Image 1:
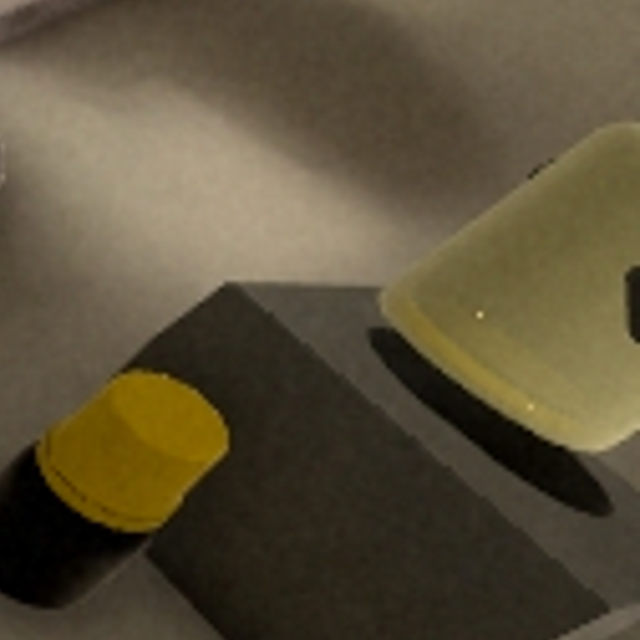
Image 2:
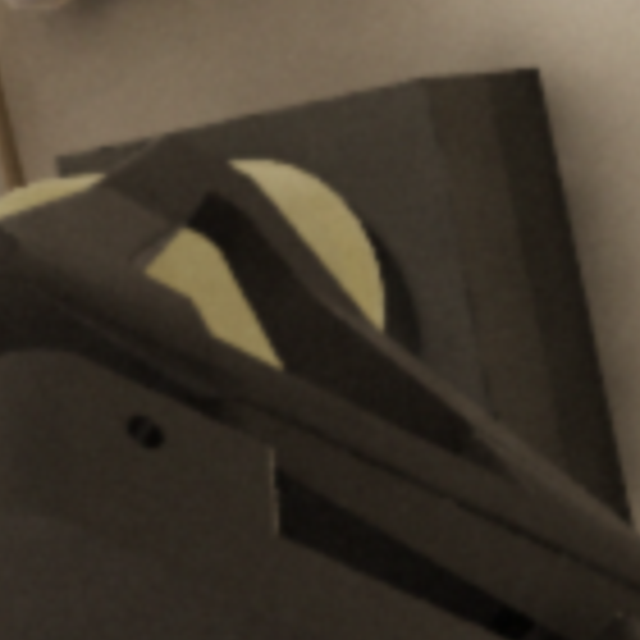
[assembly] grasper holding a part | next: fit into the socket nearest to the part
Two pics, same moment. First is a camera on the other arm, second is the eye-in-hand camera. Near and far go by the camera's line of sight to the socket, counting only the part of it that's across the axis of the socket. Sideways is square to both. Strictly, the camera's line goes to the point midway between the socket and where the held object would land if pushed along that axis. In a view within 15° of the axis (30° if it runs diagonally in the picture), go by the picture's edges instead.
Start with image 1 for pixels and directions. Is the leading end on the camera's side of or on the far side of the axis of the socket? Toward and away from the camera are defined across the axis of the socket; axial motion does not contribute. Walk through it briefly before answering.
Image 1: leading end at (479, 372), socket at (485, 416)
Image 2: leading end at (271, 296), socket at (291, 337)
Let g be the gap along the axis, d the offset away from image 1's camera, and s the offset downward in image 1
s ≈ -6.4 mm
In image 1 it looks 5.5 mm out along the axis: 0.97 g + 0.23 d = 5.5
In image 2 it looks 1.0 mm out along the axis: 0.57 g - 0.82 d + 0.03 s = 1.0
Solving: g = 5.2 mm, d = 2.1 mm
Answer: far side
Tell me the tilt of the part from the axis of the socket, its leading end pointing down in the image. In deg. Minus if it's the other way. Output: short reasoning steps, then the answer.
Leading end at (479, 372)
20 mm back along its center line: (580, 303)
If it were straight, that would be at (583, 305)
The difference has a component of 3.3 px up in the image
At about 7.17 px/mm, that's 3.3 / 7.17 = 0.5 mm
Its tail end leans asin(0.5 / 20) = 1° that way, so its leading end points down in the image
Answer: 1
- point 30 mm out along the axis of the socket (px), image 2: (168, 378)
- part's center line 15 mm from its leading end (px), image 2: (212, 311)
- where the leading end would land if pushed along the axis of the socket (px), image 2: (291, 291)
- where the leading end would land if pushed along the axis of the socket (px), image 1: (454, 388)
